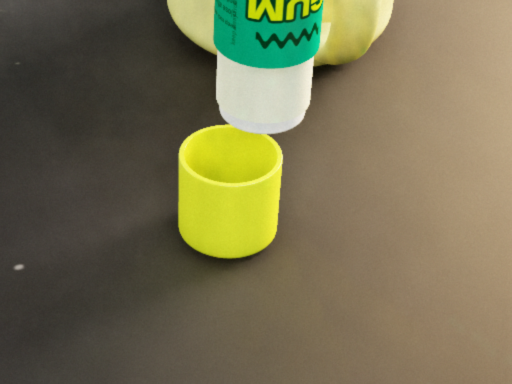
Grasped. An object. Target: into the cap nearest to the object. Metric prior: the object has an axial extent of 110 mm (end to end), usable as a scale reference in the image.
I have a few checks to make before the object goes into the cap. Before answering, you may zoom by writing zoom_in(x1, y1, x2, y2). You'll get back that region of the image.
zoom_in(150, 0, 410, 260)
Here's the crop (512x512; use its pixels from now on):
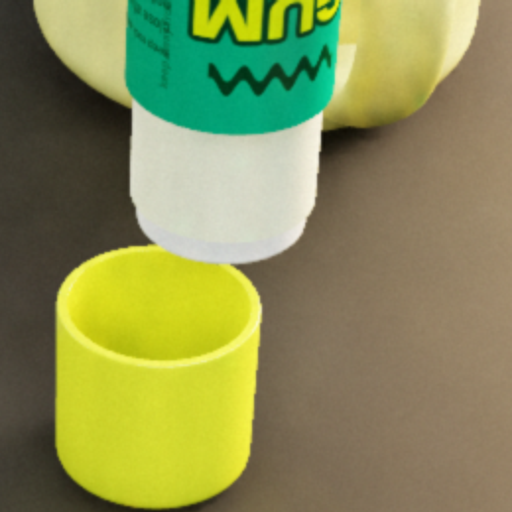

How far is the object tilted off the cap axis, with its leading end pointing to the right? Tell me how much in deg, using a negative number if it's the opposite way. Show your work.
Leading end at (220, 219)
30 mm back along its center line: (232, 40)
If it were straight, that would be at (231, 41)
The difference has a component of 0.5 px to the right
At about 7.17 px/mm, that's 0.5 / 7.17 = 0.1 mm
Its tail end leans asin(0.1 / 30) = 0° that way
=> 0

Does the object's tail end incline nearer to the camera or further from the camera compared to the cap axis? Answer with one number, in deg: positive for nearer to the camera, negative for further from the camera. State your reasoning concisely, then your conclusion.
If it were straight, the object would be seen about 56° from end-on
It's seen about 56° from end-on
Its tail end leans 56 - 56 = 0°
=> 0

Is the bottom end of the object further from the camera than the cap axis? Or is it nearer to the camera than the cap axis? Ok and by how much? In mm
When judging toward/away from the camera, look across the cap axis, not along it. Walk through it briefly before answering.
Leading end at (220, 219), cap at (159, 304)
Gap along the axis ≈ 15.3 mm
Pushed straight in, it lands at (215, 303)
Its miss has a component of 3.9 px further from the camera
Scale that way ≈ 3.95 px/mm
Offset = 3.9 / 3.95 = 1.0 mm
=> 1.0 mm further

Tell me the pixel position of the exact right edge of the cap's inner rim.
(251, 308)

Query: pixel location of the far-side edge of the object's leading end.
(222, 173)

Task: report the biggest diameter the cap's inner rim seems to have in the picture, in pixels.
182

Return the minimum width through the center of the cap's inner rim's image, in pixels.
108

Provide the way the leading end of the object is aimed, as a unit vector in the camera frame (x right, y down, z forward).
[-0.05, 0.80, 0.60]

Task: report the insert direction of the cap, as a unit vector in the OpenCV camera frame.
[-0.05, 0.79, 0.61]
